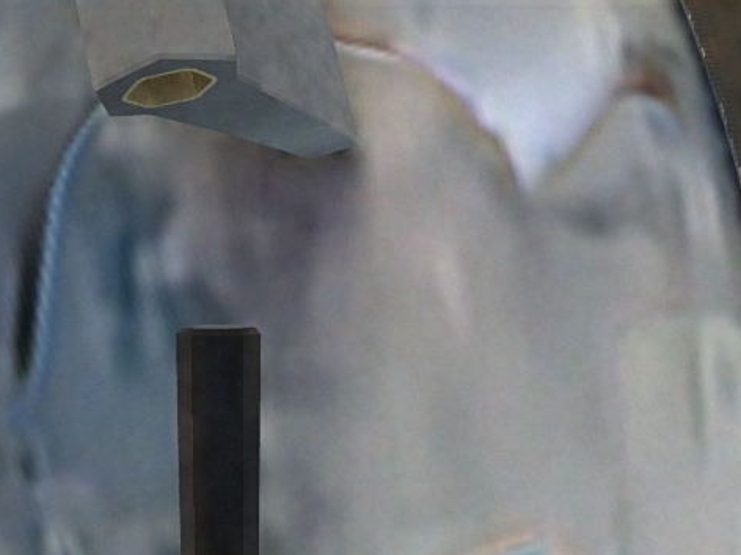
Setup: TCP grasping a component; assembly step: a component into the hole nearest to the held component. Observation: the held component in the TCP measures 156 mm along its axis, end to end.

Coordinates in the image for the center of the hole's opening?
(169, 88)
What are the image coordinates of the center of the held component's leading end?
(218, 326)
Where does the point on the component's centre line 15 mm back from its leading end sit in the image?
(219, 490)
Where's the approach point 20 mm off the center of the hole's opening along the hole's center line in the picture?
(209, 278)
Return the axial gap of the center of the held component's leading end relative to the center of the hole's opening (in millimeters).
25 mm
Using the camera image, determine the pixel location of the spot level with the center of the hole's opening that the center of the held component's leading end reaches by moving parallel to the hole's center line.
(164, 69)
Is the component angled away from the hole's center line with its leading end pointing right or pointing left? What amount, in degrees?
Right, 11°
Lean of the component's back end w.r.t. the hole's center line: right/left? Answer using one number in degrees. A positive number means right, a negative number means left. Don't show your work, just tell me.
-11
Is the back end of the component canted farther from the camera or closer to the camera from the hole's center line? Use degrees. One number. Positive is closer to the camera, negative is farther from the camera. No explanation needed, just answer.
-8
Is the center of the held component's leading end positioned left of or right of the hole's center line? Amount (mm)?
0 mm
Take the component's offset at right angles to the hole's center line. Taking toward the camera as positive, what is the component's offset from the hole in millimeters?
5 mm
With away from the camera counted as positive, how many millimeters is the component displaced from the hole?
-5 mm
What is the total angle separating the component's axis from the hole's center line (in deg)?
14°
